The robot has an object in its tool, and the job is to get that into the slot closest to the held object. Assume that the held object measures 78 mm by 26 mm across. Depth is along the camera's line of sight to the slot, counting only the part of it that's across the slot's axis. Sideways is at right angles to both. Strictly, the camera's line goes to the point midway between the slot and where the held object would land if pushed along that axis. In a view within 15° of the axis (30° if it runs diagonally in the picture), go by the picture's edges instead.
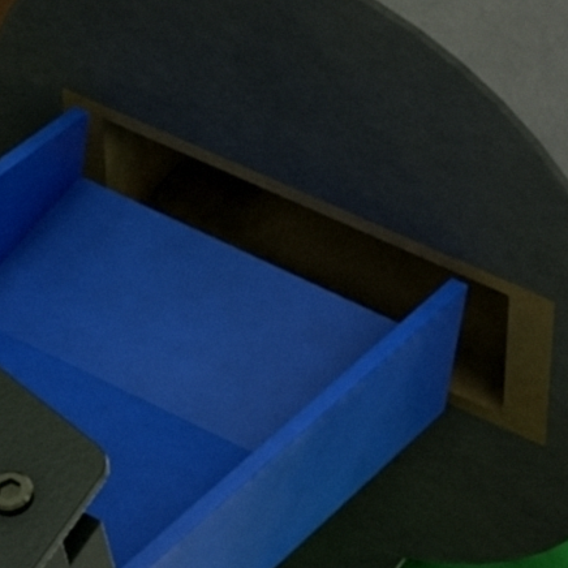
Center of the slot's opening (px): (301, 265)
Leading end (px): (257, 256)
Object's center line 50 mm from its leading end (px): (91, 390)
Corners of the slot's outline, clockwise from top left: (103, 118), (509, 295), (502, 415), (108, 237)
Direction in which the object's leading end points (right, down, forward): [0.51, -0.43, 0.75]
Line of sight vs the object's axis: 43°
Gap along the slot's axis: 7 mm
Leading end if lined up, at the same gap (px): (281, 288)
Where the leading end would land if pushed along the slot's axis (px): (278, 234)
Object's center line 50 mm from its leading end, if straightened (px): (88, 440)

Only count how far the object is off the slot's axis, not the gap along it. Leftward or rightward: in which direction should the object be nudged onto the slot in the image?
Rightward

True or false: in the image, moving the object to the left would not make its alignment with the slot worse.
False

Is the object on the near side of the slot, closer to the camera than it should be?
Yes

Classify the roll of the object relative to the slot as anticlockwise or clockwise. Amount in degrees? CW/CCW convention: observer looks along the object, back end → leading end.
Clockwise, 1°

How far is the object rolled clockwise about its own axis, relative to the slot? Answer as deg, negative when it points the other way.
1

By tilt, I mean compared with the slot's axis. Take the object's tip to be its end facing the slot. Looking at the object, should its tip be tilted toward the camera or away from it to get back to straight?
toward
